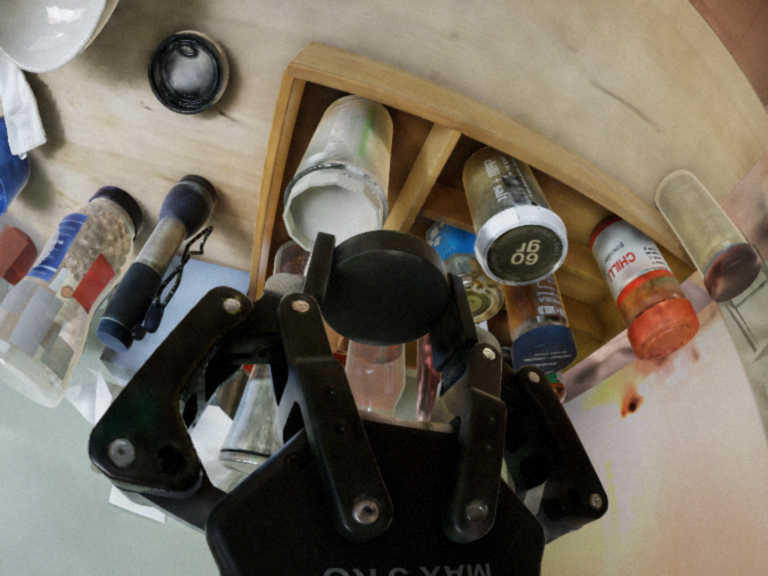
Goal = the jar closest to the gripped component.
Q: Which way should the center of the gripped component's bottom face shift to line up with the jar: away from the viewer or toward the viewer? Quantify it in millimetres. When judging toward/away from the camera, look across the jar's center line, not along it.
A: 3.6 mm toward
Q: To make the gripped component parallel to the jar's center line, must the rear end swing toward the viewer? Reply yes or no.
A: No
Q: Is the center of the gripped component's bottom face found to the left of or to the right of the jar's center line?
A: Right
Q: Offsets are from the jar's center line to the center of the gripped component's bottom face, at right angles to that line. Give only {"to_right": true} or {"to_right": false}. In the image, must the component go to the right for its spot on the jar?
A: {"to_right": false}
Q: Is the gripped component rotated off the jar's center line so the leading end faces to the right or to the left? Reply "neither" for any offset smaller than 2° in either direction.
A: Left
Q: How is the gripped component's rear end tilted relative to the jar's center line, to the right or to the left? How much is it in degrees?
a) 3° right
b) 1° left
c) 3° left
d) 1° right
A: a
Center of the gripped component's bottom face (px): (383, 283)
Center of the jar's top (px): (331, 223)
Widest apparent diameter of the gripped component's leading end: 126 px
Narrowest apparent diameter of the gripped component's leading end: 96 px
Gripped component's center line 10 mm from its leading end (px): (384, 300)
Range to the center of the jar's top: 15.9 cm
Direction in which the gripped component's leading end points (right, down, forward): [-0.02, -0.67, 0.75]
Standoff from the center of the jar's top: 27.0 mm
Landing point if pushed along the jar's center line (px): (386, 237)
